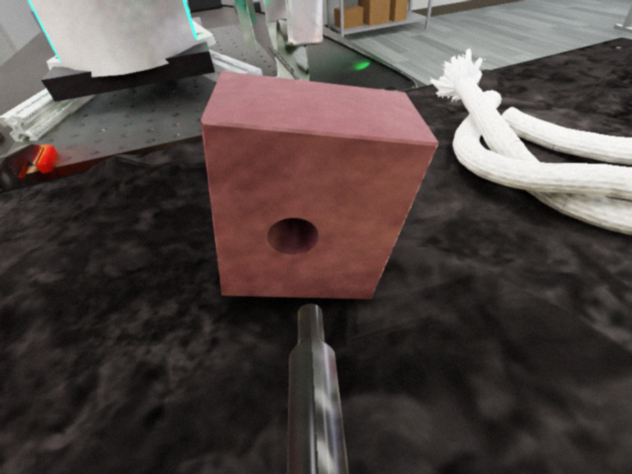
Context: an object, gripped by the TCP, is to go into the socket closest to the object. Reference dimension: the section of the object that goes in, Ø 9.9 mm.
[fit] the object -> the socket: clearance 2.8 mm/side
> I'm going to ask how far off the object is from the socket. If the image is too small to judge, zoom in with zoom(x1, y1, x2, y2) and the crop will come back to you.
zoom(70, 114, 430, 474)
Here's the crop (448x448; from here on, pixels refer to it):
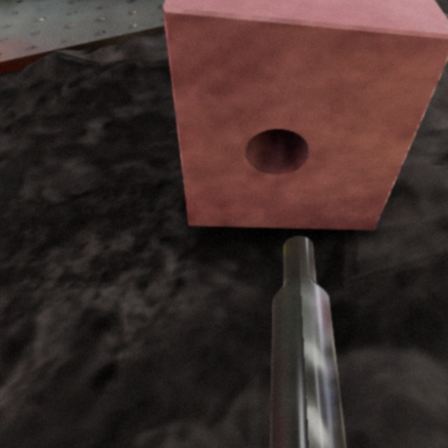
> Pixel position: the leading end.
(298, 246)
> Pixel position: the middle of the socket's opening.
(277, 153)
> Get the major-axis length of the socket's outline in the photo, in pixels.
64
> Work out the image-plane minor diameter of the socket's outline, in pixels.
46
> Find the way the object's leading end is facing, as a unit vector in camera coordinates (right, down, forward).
[-0.05, -0.56, 0.83]
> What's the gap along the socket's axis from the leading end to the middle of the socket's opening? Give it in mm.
25.5 mm
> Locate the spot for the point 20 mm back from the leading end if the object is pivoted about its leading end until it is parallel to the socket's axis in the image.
(304, 350)
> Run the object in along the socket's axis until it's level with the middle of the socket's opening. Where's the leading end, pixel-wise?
(293, 157)
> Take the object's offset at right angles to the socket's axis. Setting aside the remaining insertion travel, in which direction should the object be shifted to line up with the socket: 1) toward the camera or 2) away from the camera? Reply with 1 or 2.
1
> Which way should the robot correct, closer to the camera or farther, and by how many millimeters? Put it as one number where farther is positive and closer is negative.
-1.6 mm
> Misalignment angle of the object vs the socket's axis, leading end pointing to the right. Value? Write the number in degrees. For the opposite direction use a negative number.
1
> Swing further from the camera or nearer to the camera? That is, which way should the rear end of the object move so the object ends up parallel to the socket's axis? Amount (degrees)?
11° further
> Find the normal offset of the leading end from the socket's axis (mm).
4.2
